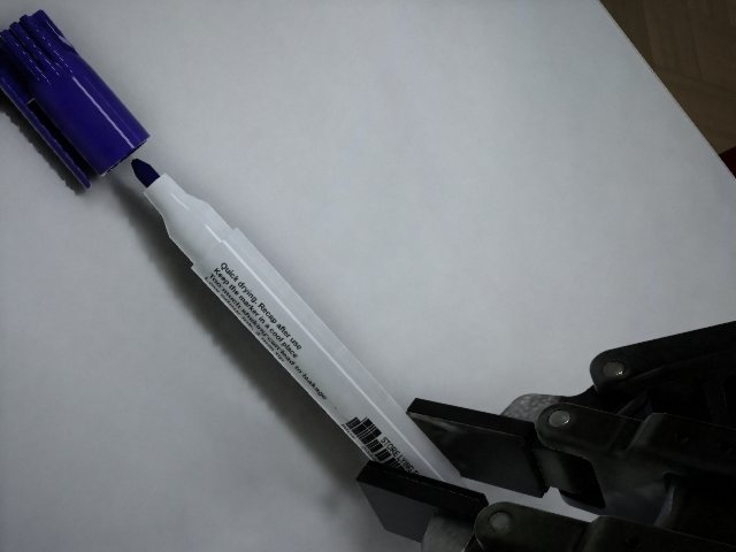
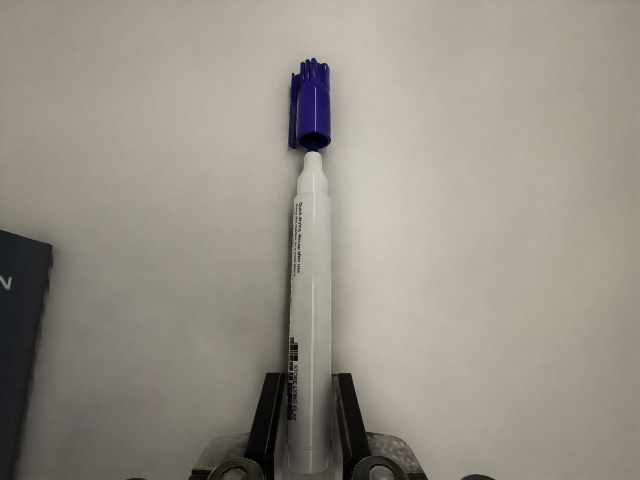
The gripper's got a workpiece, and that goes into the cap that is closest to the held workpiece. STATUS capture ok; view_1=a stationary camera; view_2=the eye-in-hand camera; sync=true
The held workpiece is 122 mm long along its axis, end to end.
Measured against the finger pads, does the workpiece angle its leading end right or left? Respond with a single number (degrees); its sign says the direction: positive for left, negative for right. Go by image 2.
-1
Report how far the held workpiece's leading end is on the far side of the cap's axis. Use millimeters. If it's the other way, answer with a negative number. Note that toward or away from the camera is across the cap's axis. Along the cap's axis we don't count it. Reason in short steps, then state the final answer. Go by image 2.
Image 2: leading end at [313, 141], cap at [313, 141]
Image 1: leading end at [132, 159], cap at [126, 156]
Let g be the gap along the axis, d the offset away from image 2's camera, and s the offset to the right in image 2
s ≈ -0.2 mm
In image 2 it looks 0.3 mm out along the axis: 0.86 g + 0.52 d = 0.3
In image 1 it looks 1.4 mm out along the axis: 1.0 g + 0.03 d + 0.02 s = 1.4
Solving: g = 1.5 mm, d = -1.8 mm
=> -1.8
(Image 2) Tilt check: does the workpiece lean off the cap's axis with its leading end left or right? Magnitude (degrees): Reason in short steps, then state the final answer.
Leading end at [313, 141]
50 mm back along its center line: [311, 250]
If it were straight, that would be at [312, 252]
The difference has a component of 0.7 px left
At about 2.52 px/mm, that's 0.7 / 2.52 = 0.3 mm
Its rear end leans asin(0.3 / 50) = 0° that way
=> 0°
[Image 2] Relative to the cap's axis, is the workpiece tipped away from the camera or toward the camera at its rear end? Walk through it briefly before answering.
If it were straight, the workpiece would be seen about 59° from end-on
It's seen about 54° from end-on
Its rear end leans 59 - 54 = 5° toward the camera, so its leading end points away from the camera
=> Toward
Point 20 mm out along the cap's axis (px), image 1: [180, 220]
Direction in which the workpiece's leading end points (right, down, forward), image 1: [-0.66, -0.74, -0.17]
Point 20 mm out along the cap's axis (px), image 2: [313, 182]
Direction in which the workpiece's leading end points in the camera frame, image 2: [0.01, -0.95, 0.32]
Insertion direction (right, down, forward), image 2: [0.00, -0.97, 0.23]
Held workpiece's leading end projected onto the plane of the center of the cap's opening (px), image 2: [313, 138]
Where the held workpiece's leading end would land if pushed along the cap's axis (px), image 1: [128, 154]
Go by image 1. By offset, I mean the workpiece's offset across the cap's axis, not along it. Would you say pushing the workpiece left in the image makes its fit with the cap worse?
No
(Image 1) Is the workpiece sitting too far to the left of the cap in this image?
No
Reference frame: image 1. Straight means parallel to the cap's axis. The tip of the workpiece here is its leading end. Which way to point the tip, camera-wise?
Toward the camera.
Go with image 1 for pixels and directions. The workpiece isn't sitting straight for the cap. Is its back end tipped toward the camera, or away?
Toward
